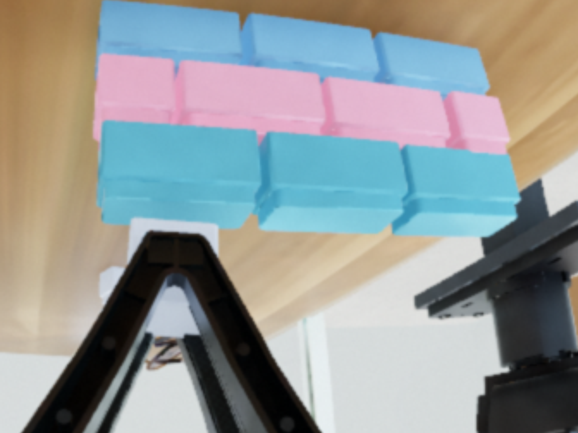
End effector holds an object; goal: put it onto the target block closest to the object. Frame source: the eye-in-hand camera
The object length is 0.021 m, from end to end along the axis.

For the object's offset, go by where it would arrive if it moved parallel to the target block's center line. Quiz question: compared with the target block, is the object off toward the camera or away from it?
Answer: Toward it
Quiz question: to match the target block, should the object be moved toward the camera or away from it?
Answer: Away from it
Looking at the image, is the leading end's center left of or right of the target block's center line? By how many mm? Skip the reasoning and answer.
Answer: 1.6 mm left
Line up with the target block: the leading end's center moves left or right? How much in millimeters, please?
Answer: 1.6 mm right
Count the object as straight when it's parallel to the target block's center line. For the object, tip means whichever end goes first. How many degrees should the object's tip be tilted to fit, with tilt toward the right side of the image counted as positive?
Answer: -3°
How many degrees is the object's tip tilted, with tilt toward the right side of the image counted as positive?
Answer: 3°
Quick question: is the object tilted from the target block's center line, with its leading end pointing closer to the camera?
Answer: No
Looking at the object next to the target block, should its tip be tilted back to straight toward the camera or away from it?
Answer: Its tip should be tilted back toward the camera.
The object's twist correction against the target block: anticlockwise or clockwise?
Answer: The twist correction is clockwise.
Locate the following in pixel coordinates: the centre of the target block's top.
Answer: (176, 214)
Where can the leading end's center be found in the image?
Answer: (171, 243)
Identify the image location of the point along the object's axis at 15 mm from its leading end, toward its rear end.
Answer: (168, 298)
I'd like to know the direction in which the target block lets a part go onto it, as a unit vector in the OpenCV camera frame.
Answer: [-0.02, -0.90, 0.44]
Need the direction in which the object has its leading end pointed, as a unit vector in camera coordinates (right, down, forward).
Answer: [0.03, -0.76, 0.64]
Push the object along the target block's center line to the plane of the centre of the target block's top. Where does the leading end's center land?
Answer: (170, 208)
